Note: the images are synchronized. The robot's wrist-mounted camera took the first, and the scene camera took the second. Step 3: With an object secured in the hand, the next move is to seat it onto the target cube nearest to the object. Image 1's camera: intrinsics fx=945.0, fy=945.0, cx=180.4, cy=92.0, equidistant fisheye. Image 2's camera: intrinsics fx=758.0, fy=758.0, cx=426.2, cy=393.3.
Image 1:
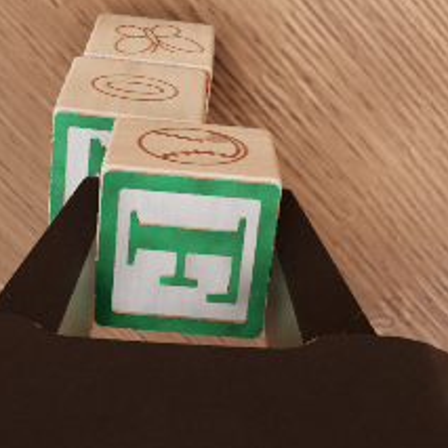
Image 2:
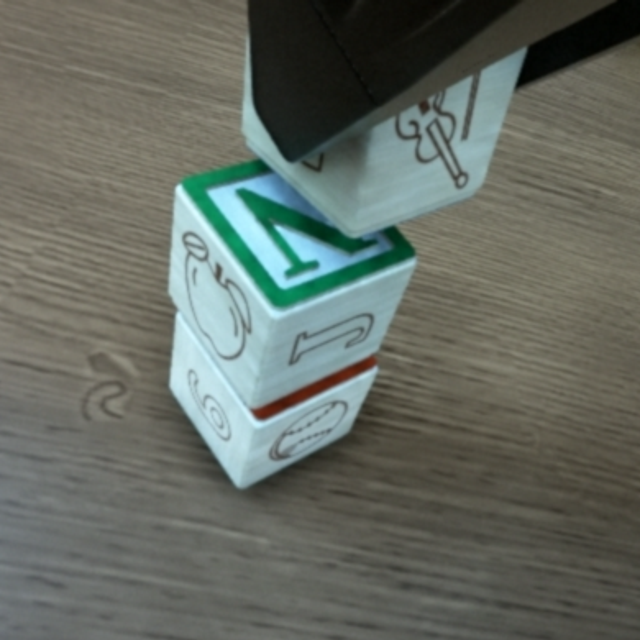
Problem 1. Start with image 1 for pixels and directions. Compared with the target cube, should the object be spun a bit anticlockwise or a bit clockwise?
clockwise
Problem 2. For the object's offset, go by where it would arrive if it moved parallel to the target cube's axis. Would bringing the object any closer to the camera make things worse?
Yes
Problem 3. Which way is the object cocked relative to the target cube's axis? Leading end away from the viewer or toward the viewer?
away
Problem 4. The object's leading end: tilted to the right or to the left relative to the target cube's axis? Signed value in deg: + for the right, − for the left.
0
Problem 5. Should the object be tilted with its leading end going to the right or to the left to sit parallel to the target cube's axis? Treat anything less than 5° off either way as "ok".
ok
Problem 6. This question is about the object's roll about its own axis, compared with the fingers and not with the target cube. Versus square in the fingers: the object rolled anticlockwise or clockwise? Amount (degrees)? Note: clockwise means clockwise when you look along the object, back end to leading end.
1° clockwise
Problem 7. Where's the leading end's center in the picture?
(187, 192)
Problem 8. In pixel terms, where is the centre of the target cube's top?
(121, 184)
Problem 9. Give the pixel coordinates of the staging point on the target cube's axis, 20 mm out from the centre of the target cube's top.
(110, 239)
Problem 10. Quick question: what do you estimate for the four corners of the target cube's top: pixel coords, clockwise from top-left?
(53, 111), (201, 129), (185, 252), (47, 235)
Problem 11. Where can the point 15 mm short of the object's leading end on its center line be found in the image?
(185, 223)
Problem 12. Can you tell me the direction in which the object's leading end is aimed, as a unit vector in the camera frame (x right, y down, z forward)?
[0.02, -0.27, 0.96]
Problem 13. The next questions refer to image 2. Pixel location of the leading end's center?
(362, 168)
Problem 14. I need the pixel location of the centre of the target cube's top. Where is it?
(302, 217)
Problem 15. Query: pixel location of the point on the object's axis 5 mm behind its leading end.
(367, 142)
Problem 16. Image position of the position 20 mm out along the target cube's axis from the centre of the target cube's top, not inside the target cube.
(328, 118)
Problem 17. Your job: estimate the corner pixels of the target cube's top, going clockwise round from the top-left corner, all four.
(176, 178), (324, 141), (420, 254), (276, 310)
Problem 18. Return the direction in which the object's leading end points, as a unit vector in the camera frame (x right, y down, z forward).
[-0.23, 0.65, 0.73]
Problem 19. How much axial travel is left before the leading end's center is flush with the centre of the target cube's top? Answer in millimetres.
4.5 mm
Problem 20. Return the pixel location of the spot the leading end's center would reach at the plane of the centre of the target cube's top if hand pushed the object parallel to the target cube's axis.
(356, 188)
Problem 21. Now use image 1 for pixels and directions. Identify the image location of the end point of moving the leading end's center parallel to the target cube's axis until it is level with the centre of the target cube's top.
(188, 181)
